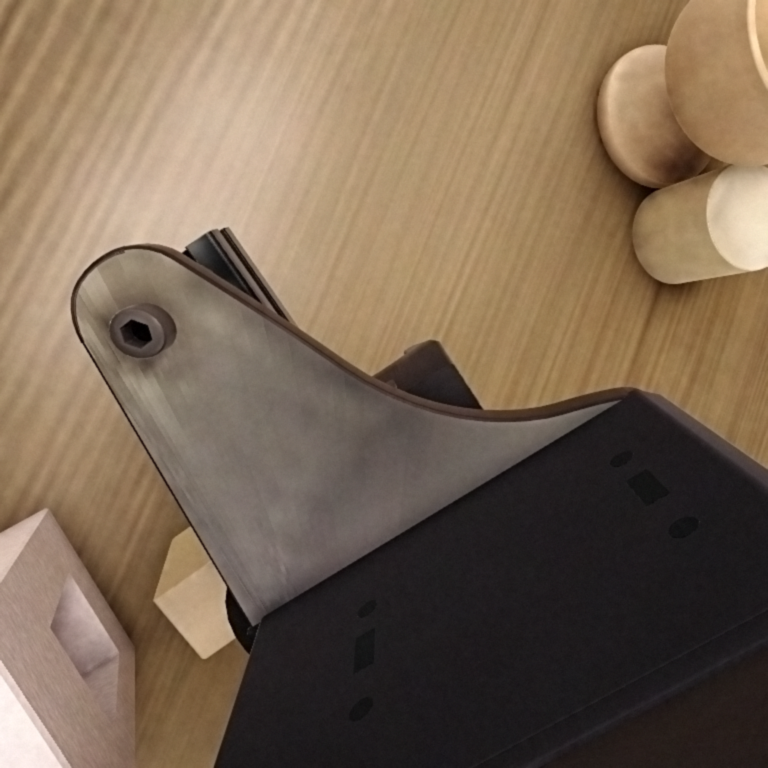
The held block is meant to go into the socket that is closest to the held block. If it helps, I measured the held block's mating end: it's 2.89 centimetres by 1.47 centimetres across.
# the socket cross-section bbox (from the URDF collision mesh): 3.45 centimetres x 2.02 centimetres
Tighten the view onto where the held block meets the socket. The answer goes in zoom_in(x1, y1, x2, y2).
zoom_in(0, 438, 330, 768)
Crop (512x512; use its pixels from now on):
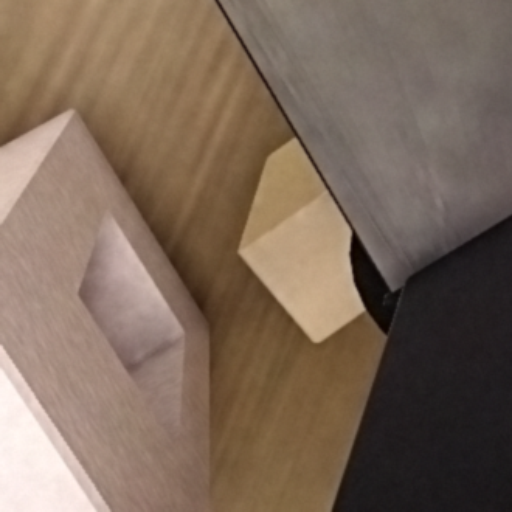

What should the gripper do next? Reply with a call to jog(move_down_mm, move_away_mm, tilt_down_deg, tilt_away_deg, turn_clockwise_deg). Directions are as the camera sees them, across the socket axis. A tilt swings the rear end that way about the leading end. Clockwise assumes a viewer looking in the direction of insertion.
jog(-2.1, -2.5, 3, 15, 3)

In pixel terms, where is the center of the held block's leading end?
(288, 243)

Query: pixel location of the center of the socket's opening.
(138, 316)

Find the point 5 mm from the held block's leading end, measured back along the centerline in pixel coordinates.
(321, 220)

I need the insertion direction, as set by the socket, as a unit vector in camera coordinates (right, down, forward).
[-0.83, 0.48, -0.28]

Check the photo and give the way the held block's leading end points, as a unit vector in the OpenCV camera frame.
[-0.82, 0.57, -0.04]

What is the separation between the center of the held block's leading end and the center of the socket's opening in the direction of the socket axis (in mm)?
18.3 mm

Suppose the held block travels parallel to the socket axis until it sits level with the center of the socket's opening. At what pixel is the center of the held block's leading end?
(151, 328)

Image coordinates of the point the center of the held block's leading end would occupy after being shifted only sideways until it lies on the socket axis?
(278, 230)
